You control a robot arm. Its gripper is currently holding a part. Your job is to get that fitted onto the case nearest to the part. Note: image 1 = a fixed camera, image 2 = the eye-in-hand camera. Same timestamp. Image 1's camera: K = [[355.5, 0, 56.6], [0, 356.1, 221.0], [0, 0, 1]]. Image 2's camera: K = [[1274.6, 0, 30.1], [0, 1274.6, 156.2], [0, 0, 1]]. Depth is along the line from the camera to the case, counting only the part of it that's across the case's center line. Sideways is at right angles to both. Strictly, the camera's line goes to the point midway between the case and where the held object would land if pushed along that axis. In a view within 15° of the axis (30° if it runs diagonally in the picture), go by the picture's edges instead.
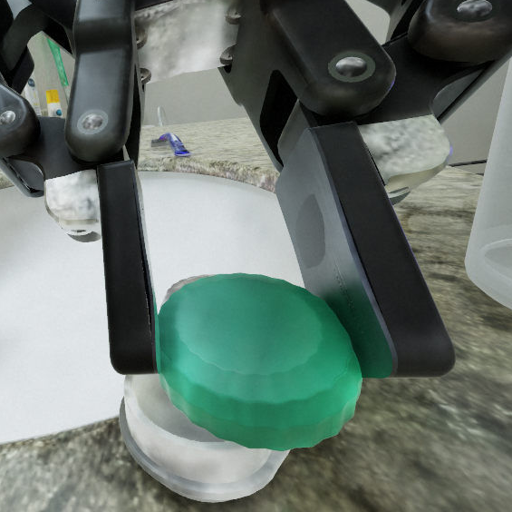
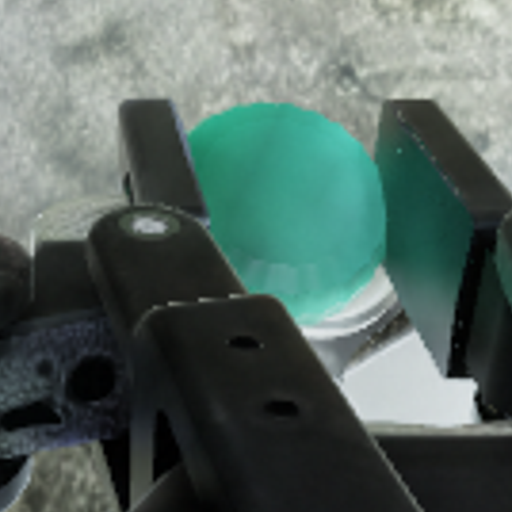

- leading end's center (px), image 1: (244, 361)
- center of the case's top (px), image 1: (193, 386)
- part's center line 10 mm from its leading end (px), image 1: (242, 320)
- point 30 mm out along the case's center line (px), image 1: (191, 243)
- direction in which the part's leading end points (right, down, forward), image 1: [0.27, 0.86, 0.44]
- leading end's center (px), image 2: (265, 223)
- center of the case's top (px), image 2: (322, 236)
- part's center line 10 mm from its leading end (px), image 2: (280, 190)
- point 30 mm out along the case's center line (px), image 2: (358, 178)
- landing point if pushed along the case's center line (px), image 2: (260, 235)
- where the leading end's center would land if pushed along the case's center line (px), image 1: (243, 391)
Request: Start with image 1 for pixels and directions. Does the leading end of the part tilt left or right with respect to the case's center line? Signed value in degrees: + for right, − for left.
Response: 4
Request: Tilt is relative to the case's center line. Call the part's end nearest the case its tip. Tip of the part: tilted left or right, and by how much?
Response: Right by 4°
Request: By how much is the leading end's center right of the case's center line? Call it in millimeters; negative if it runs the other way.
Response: 9
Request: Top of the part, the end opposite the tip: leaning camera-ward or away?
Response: Camera-ward
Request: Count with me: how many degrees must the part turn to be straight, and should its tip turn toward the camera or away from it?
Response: 12 degrees, toward the camera.
